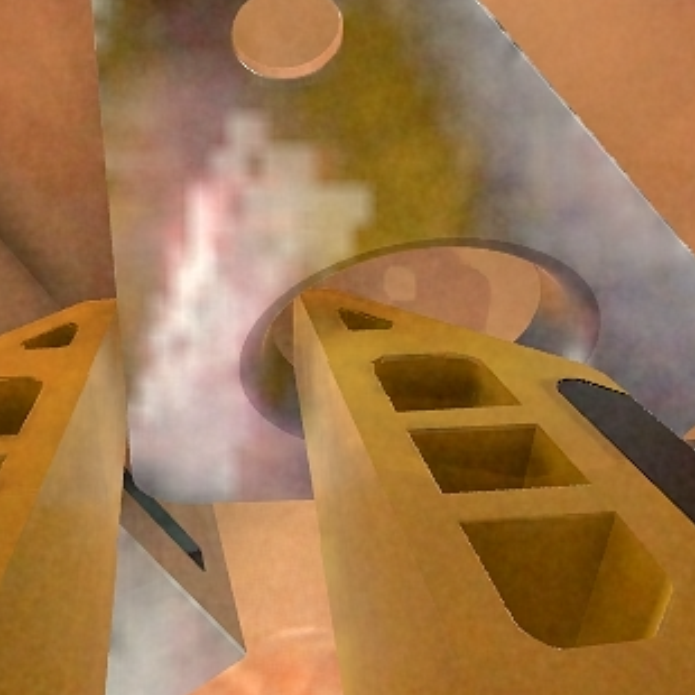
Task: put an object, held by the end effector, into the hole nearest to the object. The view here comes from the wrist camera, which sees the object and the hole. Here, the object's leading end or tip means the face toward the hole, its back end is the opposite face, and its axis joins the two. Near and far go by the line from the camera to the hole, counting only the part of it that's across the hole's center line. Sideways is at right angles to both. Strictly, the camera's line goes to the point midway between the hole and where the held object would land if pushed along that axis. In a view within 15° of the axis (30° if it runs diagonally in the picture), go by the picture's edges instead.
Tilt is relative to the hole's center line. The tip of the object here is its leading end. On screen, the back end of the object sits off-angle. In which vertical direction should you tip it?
Up
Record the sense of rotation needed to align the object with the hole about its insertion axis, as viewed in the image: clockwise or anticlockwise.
clockwise
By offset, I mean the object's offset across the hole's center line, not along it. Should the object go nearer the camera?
No
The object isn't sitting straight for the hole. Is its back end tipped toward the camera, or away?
Toward
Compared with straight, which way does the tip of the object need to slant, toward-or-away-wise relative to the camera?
Toward the camera
